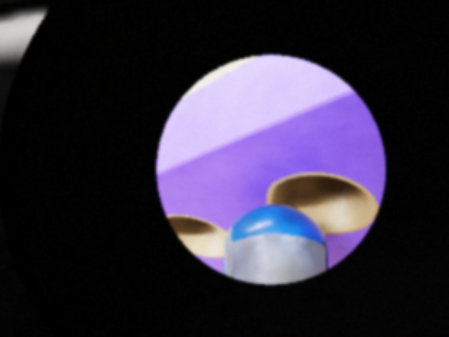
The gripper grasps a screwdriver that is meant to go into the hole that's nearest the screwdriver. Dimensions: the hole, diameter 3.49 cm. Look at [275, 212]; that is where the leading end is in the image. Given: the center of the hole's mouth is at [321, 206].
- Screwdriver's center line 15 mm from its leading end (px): [275, 253]
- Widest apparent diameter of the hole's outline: 103 px
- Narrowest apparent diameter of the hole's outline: 56 px
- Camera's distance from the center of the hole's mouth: 14.2 cm
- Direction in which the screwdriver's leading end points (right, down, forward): [-0.05, -0.82, 0.57]
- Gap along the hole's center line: 3.0 mm
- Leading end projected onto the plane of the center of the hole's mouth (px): [276, 205]

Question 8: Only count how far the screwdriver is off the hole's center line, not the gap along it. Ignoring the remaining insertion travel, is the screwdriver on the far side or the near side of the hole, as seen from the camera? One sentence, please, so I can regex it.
It is on the far side.

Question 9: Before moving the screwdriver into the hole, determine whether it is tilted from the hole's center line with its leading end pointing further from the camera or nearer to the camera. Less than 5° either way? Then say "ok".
ok

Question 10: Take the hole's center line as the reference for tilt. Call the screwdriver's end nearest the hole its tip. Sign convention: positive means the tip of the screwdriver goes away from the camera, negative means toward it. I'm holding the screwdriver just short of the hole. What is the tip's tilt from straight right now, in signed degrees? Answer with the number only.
-2

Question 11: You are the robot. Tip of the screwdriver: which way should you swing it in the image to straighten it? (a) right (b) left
a
